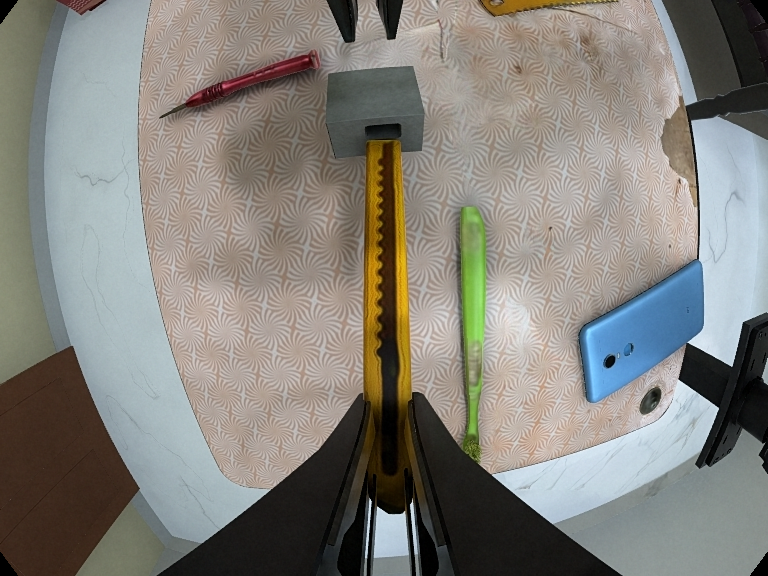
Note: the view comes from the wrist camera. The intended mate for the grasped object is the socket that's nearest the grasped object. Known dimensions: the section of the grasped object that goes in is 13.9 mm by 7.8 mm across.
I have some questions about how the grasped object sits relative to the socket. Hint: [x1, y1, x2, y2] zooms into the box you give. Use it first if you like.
[270, 50, 460, 240]
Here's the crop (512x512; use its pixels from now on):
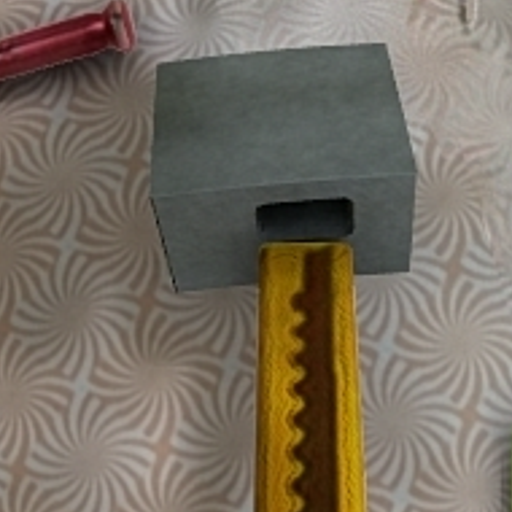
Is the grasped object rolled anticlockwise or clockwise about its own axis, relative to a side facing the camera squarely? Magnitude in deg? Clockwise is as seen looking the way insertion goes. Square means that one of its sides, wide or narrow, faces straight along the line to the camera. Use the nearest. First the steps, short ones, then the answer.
Across its leading end, its midline runs from (259,257) to (351,256)
Square to the camera, that would run from (259,257) to (351,256)
So it's rolled about 0°
=> 0 deg
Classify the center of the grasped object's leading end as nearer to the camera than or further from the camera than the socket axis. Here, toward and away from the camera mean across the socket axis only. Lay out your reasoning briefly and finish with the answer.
Leading end at (305,256), socket at (305,220)
Gap along the axis ≈ 2.7 mm
Pushed straight in, it lands at (304,244)
Its miss has a component of 23.7 px further from the camera
Scale that way ≈ 4.42 px/mm
Offset = 23.7 / 4.42 = 5.4 mm
=> further
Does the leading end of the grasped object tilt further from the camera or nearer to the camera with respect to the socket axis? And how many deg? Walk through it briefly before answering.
If it were straight, the grasped object would be seen about 48° from end-on
It's seen about 45° from end-on
Its tail end leans 48 - 45 = 3° nearer to the camera, so its leading end points further from the camera
=> 3 deg further
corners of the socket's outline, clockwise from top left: (253,205), (354,196), (354,235), (258,243)
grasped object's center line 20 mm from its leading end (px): (306,356)
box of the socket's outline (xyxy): [253, 196, 354, 243]
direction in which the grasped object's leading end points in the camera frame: [-0.01, -0.94, 0.34]
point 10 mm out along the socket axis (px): (310,268)
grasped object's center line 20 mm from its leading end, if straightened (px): (315,360)
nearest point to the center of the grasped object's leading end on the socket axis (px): (306,232)
